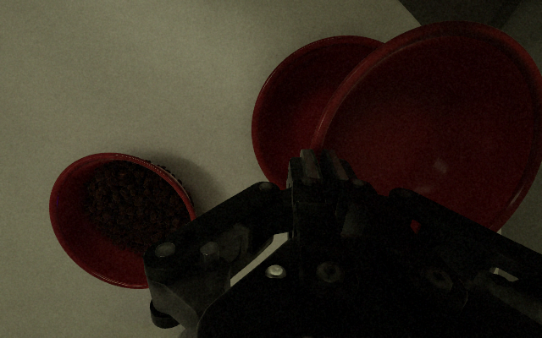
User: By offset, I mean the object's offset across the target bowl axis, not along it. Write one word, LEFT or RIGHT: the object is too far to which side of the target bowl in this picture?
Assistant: RIGHT
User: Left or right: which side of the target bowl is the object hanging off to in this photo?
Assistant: right
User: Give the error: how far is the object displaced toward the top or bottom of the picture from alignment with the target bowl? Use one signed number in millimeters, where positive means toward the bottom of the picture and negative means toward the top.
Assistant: +2 mm
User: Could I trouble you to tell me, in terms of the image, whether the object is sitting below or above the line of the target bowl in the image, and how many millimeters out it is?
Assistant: Below, 2 mm
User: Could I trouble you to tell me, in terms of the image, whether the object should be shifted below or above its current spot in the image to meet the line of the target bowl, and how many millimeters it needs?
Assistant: Above, 2 mm
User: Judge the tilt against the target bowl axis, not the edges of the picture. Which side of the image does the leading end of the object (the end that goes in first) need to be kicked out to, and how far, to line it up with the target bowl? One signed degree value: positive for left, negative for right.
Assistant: -14°
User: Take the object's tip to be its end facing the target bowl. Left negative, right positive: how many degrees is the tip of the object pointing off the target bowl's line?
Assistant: -14°
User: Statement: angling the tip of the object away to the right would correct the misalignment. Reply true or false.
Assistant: true
